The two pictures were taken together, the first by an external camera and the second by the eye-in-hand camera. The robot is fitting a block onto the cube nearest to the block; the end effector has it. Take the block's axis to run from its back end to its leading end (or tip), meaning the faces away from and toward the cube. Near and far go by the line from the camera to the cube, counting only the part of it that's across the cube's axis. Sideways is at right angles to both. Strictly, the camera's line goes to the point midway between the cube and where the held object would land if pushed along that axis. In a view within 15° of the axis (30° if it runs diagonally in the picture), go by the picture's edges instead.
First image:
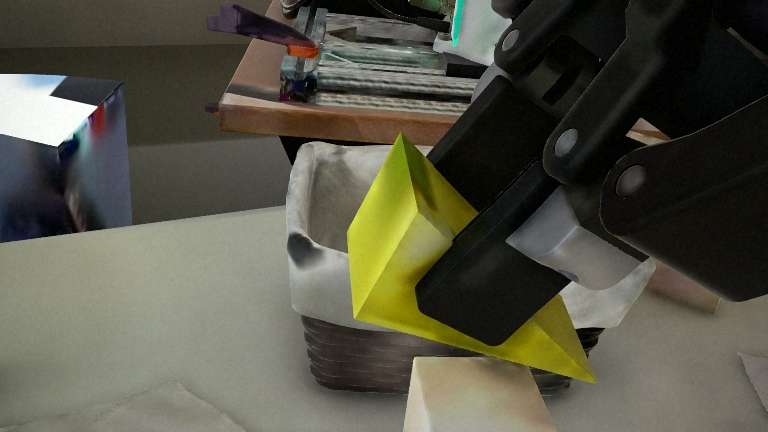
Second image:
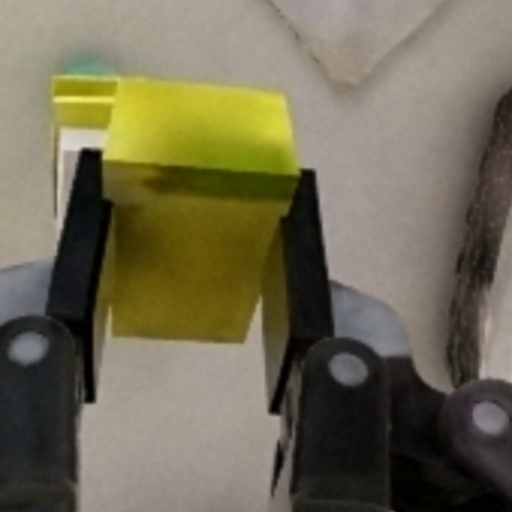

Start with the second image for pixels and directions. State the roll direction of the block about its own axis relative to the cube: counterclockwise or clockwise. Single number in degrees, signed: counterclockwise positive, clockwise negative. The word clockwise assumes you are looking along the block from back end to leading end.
1
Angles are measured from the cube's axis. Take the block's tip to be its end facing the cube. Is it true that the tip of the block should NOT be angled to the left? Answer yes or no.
no
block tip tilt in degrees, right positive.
16
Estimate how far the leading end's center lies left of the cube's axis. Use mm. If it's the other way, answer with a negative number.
-11.0
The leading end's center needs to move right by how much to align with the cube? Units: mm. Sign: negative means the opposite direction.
-11.0
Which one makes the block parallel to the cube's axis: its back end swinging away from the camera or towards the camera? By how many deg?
13° towards
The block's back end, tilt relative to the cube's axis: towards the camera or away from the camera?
Away
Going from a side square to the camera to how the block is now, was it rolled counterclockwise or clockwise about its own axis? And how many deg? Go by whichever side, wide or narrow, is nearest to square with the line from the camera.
3° clockwise
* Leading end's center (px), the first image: (469, 307)
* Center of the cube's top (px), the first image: (483, 394)
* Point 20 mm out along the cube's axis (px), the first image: (497, 323)
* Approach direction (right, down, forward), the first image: [-0.10, 0.89, 0.45]
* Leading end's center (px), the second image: (189, 225)
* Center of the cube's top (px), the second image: (126, 218)
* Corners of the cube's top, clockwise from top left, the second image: (59, 149), (197, 155), (188, 281), (56, 280)
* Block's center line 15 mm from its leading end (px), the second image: (188, 271)
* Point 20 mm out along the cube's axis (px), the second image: (136, 246)
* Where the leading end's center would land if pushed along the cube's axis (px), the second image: (176, 203)
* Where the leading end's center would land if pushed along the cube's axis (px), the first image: (458, 365)
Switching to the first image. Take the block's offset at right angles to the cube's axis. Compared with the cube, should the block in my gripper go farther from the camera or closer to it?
It should go closer to the camera.
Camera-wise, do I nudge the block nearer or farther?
nearer
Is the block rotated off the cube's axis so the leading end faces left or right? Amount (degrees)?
20° left
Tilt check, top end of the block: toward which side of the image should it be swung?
Left
